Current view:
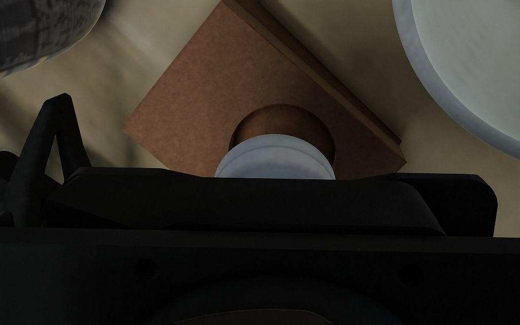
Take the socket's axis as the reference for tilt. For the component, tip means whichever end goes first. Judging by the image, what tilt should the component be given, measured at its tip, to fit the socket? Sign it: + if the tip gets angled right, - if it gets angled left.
7°
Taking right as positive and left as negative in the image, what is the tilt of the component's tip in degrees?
-7°
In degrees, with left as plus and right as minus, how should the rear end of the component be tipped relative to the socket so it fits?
+7°
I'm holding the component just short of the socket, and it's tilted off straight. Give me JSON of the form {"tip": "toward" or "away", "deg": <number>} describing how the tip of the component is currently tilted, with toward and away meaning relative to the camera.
{"tip": "toward", "deg": 9}
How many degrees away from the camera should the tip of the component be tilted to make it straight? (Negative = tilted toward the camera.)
9°
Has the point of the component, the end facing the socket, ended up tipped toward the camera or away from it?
Toward the camera
